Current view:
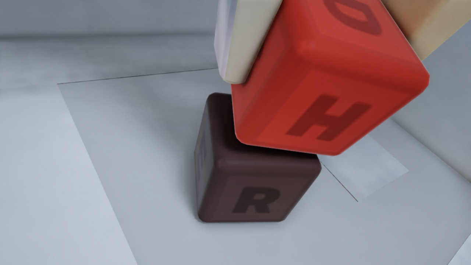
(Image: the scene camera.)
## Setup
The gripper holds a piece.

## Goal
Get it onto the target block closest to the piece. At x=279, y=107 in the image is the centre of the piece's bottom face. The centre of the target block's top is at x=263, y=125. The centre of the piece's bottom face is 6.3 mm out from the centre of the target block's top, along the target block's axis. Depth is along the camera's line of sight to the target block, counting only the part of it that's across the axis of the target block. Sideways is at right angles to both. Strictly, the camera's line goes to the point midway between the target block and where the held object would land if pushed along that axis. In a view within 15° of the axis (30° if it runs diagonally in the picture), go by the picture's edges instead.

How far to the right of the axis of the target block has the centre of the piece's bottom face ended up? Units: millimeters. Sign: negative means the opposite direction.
2.2

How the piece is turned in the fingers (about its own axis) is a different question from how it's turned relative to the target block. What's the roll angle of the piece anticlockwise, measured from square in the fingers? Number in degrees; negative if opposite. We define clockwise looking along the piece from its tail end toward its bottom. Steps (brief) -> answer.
Across its bottom, its midline runs from x=230, y=98 to x=322, y=116
Square in the fingers, that would run from x=230, y=99 to x=321, y=115
So it's rolled about 1° clockwise
=> -1

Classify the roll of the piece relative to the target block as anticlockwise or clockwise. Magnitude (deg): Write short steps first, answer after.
Across its bottom, its midline runs from x=230, y=98 to x=322, y=116
Matched to the target block, that would run from x=230, y=98 to x=322, y=115
So it's rolled about 1° clockwise
=> 1° clockwise

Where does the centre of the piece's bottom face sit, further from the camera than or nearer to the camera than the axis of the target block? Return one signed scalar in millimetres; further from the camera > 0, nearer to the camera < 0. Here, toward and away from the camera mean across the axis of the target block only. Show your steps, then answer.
Bottom at x=279, y=107, target block at x=263, y=125
Gap along the axis ≈ 6.3 mm
Pushed straight on, it lands at x=272, y=122
Its miss has a component of 6.0 px further from the camera
Scale that way ≈ 1.86 px/mm
Offset = 6.0 / 1.86 = 3.2 mm
=> 3.2

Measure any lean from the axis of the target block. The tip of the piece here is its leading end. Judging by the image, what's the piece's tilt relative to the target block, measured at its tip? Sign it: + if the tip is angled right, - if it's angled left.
-9°

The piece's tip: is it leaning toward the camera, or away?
away

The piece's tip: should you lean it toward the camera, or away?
toward
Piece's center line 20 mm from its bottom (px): x=315, y=60
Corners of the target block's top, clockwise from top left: x=210, y=89, x=293, y=99, x=325, y=167, x=220, y=161
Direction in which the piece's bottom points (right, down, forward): [-0.35, 0.55, 0.76]
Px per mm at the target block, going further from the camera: 1.9
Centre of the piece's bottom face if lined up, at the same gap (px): x=270, y=110
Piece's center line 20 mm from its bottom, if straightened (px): x=306, y=50
